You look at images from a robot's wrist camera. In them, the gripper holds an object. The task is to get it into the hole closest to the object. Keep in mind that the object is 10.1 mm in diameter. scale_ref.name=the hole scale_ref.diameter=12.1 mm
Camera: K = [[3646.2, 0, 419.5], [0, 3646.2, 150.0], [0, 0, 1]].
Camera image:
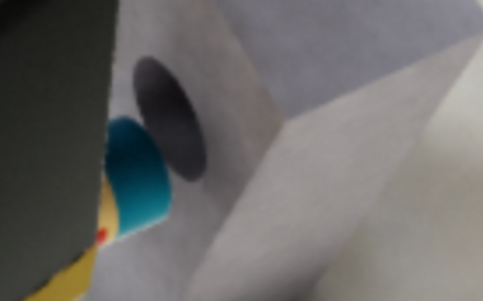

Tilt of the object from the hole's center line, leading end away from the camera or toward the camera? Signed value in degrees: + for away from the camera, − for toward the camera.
+2.6
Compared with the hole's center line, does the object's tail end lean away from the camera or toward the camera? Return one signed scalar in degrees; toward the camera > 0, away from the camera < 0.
+2.6
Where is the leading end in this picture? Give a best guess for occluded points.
(147, 165)
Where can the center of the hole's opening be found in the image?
(169, 119)
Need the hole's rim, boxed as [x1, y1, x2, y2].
[133, 56, 206, 181]
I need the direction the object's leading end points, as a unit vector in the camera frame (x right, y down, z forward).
[0.81, -0.34, 0.48]
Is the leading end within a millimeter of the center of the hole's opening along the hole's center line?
no
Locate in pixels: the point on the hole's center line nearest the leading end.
(129, 137)
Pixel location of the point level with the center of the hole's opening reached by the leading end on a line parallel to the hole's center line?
(187, 147)
